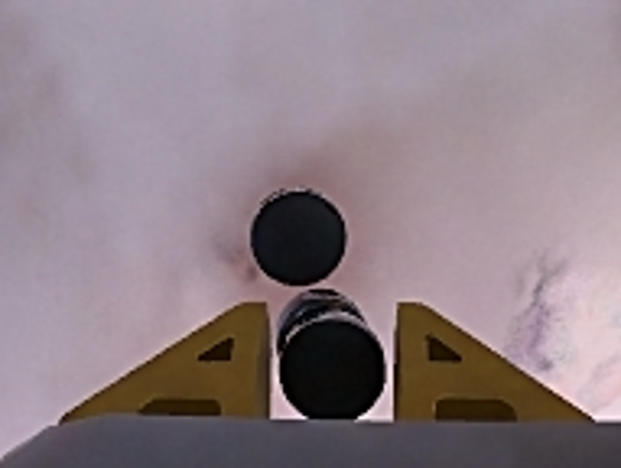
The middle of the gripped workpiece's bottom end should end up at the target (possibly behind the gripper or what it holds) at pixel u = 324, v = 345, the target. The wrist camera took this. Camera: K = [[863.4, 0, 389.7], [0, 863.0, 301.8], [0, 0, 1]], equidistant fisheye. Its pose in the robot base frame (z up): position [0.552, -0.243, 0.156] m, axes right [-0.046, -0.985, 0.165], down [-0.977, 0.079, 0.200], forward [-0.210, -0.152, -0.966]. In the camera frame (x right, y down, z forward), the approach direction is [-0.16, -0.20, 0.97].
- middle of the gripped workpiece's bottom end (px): (331,360)
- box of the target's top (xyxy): [277, 298, 371, 390]
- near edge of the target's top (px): (308,301)
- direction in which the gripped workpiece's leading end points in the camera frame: [-0.08, -0.13, 0.99]
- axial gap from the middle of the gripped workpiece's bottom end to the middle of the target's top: 9 mm
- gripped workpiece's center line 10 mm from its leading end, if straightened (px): (338,377)

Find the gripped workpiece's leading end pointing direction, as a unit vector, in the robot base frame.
[-0.08, -0.08, -0.99]

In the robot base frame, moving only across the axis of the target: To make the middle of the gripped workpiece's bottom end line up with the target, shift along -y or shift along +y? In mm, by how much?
0 mm

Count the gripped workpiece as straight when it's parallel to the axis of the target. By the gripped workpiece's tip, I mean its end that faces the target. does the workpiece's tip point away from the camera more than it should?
yes

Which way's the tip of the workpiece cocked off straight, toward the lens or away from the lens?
Away

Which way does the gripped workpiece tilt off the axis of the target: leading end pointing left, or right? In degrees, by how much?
3.1° right
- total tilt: 6.4°
